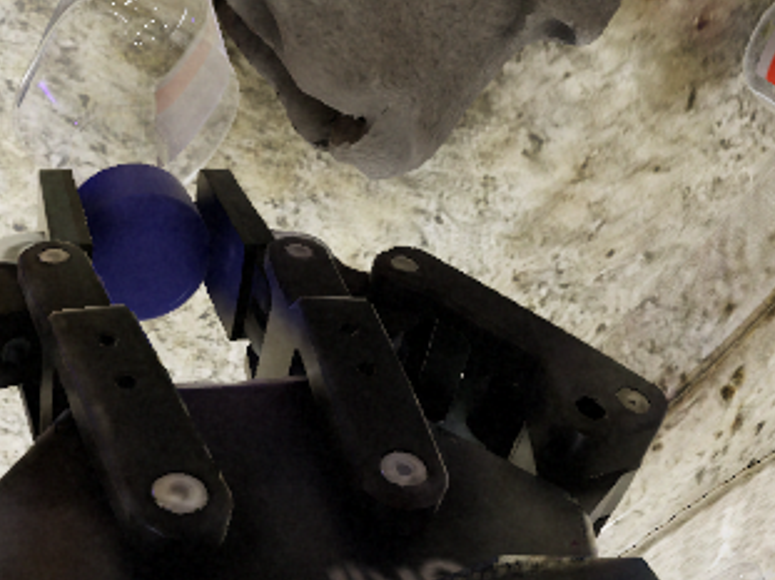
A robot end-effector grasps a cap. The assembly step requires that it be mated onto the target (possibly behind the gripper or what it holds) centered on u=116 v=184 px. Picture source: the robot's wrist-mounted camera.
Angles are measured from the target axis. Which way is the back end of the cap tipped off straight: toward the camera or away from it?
The back end is tipped toward the camera.

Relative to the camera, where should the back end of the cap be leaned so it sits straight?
Away from the camera

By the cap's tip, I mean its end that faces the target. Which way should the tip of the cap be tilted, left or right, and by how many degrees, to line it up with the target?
Right, 12 degrees

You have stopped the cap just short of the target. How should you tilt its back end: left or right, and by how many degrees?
Left, 12°

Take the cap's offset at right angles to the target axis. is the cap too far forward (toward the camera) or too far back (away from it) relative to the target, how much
too far back, 2.6 mm

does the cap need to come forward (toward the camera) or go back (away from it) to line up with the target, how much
forward, 2.6 mm

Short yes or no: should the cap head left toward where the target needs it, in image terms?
Yes

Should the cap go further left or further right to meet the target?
left
